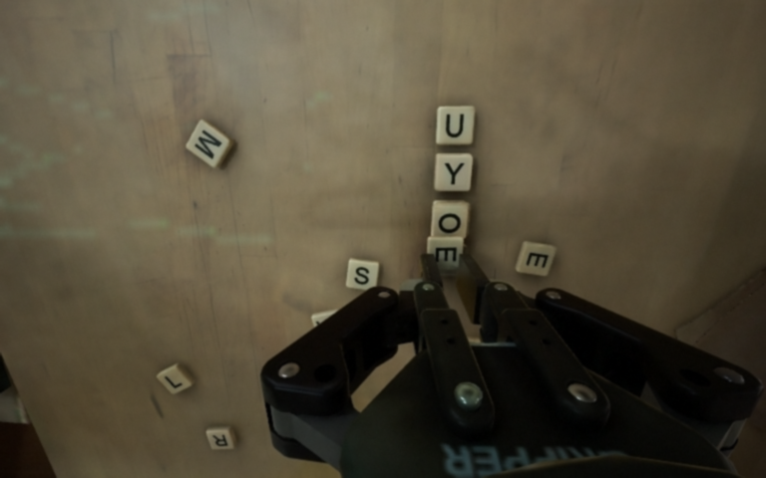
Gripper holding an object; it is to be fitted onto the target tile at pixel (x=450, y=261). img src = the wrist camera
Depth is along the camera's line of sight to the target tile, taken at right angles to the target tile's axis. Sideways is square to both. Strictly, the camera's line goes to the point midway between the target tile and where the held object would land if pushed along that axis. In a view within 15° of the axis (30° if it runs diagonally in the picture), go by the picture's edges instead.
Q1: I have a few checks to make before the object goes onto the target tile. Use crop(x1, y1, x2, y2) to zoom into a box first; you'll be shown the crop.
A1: crop(400, 200, 500, 300)
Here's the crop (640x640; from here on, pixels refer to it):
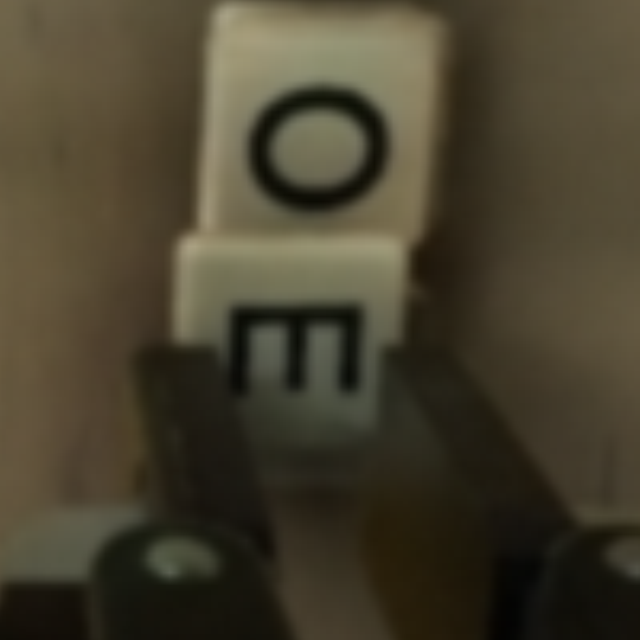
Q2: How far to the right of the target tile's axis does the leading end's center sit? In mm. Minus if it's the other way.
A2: -1
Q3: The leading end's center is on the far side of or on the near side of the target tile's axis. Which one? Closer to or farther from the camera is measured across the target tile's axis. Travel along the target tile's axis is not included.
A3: near side
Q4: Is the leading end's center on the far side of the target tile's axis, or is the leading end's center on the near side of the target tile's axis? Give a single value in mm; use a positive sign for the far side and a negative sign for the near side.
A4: -9
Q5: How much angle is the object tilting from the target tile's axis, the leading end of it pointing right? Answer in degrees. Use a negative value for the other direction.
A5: -2
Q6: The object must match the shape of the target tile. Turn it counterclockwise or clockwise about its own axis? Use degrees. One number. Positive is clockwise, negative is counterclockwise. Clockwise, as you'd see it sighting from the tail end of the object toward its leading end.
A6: 1
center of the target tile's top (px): (322, 395)
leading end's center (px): (283, 332)
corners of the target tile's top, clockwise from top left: (222, 294), (438, 296), (420, 493), (211, 490)
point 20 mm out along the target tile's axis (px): (367, 488)
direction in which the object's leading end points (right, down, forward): [0.00, -0.29, 0.96]
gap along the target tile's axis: 5 mm
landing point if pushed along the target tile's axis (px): (273, 311)
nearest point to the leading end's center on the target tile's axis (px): (333, 418)
